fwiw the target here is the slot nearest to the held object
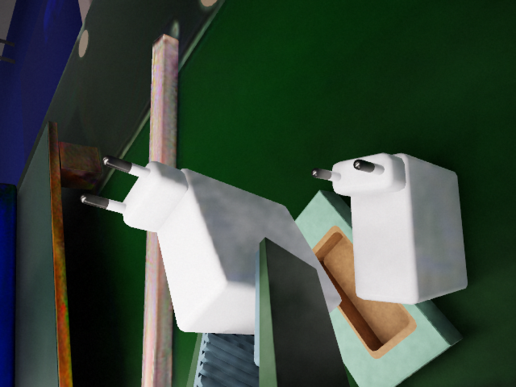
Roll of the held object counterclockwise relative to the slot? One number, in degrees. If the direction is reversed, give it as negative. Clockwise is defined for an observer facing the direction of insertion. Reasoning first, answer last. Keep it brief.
Across its leading end, its midline runs from (278, 282) to (312, 247)
Matched to the slot, that would run from (278, 282) to (312, 248)
So it's rolled about 0°
=> 0
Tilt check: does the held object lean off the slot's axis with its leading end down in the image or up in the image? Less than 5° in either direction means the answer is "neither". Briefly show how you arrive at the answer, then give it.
Leading end at (295, 265)
50 mm back along its center line: (208, 245)
If it were straight, that would be at (207, 273)
The difference has a component of 27.0 px up in the image
At about 2.69 px/mm, that's 27.0 / 2.69 = 10.0 mm
Its back end leans asin(10.0 / 50) = 12° that way, so its leading end points down in the image
=> down
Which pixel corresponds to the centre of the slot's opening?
(353, 288)
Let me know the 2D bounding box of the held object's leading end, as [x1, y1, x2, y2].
[257, 205, 345, 337]
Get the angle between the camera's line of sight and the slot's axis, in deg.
32
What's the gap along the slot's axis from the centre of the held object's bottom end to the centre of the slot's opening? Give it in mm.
49.7 mm
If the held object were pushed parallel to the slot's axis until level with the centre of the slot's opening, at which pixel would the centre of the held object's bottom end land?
(352, 260)
